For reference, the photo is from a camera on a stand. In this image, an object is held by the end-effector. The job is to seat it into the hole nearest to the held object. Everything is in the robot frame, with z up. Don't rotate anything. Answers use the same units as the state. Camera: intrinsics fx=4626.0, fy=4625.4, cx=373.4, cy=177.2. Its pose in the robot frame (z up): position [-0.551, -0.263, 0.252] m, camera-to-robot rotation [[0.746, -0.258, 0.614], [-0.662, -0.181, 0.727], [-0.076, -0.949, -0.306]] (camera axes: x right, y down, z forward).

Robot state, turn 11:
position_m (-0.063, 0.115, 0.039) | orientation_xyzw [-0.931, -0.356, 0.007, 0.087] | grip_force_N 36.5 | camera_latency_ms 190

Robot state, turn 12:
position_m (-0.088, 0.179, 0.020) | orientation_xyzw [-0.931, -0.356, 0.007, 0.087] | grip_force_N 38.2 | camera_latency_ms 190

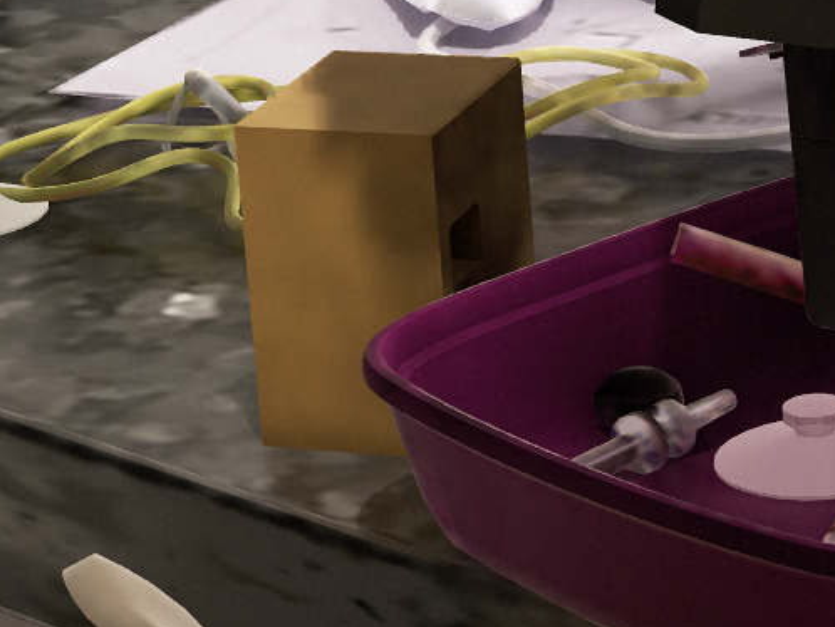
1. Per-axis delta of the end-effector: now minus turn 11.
(-0.025, 0.064, -0.019)
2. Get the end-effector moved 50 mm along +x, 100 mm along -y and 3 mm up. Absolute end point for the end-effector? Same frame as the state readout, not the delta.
(-0.038, 0.079, 0.023)
